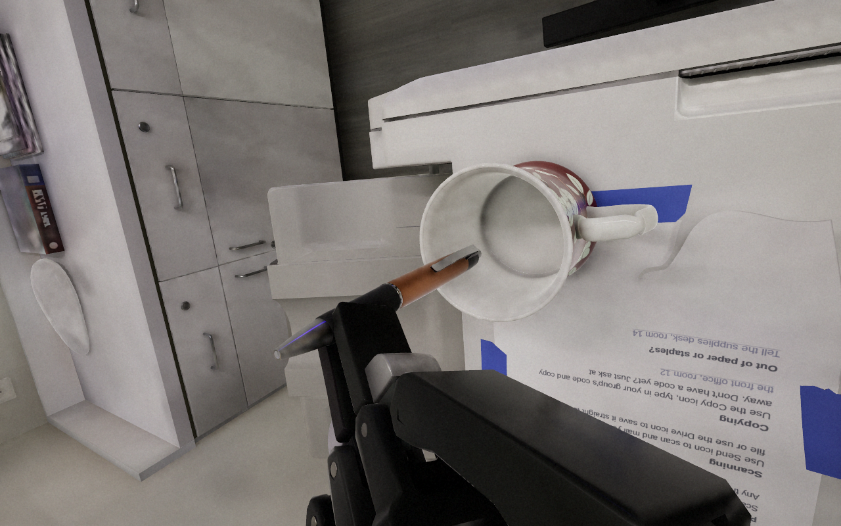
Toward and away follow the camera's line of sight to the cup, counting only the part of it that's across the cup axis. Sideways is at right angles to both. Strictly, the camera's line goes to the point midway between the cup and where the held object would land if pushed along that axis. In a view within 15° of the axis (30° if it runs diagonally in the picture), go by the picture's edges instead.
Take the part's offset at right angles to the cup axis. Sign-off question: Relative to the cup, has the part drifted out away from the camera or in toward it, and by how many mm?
Out away from the camera, 5.4 mm
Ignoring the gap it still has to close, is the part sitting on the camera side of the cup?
No
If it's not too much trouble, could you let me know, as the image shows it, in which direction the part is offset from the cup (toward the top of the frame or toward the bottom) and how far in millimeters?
Toward the bottom of the frame, 1.2 mm
